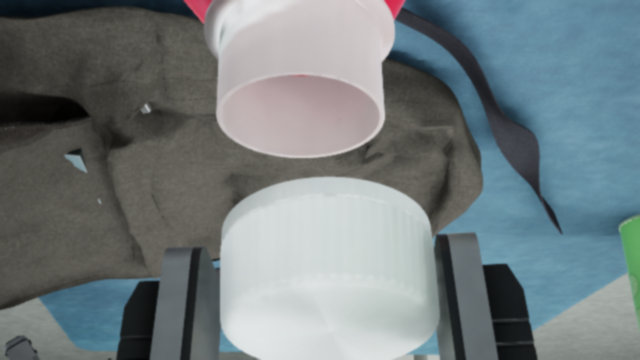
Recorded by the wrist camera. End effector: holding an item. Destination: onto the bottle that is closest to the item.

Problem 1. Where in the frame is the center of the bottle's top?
(301, 120)

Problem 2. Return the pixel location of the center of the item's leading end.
(326, 236)

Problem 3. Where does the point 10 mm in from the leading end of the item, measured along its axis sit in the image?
(328, 282)

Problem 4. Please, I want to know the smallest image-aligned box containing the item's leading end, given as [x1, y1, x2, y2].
[222, 176, 430, 284]

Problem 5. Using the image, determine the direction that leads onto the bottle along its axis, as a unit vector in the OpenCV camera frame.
[-0.01, -0.91, 0.42]

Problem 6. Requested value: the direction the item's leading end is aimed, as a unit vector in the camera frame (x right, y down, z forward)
[-0.02, -0.82, 0.58]

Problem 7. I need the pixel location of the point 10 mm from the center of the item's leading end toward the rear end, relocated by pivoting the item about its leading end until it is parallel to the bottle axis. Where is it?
(327, 286)

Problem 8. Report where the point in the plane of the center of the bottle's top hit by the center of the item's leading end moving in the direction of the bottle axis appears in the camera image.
(324, 130)

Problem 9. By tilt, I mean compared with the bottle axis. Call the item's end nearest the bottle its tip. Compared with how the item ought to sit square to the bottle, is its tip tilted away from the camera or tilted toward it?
Away from the camera

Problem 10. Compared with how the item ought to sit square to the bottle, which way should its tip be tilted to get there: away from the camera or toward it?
Toward it

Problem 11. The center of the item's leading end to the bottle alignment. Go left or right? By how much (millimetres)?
4.8 mm left

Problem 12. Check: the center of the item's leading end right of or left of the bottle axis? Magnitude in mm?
4.8 mm right

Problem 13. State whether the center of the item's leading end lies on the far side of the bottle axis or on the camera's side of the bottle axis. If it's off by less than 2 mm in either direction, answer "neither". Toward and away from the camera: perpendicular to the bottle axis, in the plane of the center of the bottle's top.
Far side

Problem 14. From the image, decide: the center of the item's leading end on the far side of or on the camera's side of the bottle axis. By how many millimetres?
4.3 mm to the far side

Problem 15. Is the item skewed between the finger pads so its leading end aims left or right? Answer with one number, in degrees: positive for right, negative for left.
0
